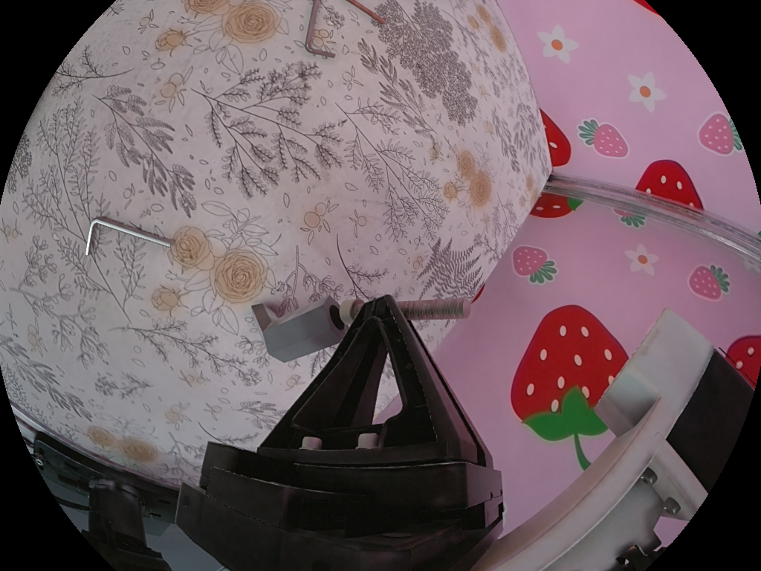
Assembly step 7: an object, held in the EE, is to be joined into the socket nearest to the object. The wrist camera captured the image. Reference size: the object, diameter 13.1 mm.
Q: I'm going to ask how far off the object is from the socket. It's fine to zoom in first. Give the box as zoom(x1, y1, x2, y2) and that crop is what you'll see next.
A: zoom(280, 190, 470, 380)
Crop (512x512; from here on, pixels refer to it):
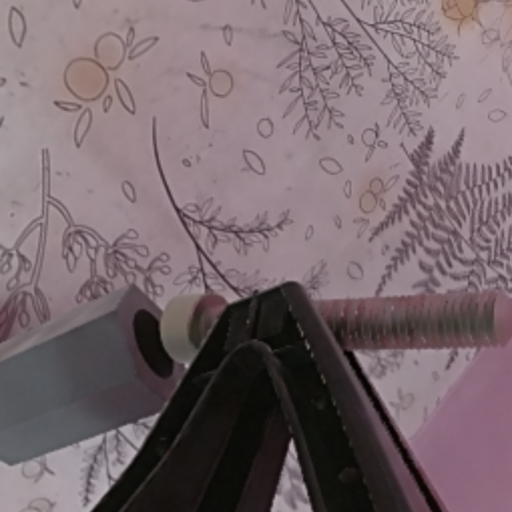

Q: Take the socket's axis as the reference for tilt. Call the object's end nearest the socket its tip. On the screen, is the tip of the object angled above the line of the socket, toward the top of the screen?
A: Yes

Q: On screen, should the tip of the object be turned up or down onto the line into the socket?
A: down

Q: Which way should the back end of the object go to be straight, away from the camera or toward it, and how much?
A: Away from the camera, 24.6 degrees.

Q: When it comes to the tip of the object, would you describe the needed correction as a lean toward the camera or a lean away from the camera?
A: Toward

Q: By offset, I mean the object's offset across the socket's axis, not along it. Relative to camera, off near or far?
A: Near
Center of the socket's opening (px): [154, 343]
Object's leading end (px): [182, 328]
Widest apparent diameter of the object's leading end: 69 px
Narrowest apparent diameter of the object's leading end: 48 px
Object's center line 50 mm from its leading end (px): [426, 321]
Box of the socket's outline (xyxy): [133, 308, 173, 378]
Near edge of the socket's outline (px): [139, 349]
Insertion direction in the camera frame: [-0.89, 0.39, 0.23]
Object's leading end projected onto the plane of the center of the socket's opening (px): [136, 348]
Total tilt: 28.8 deg
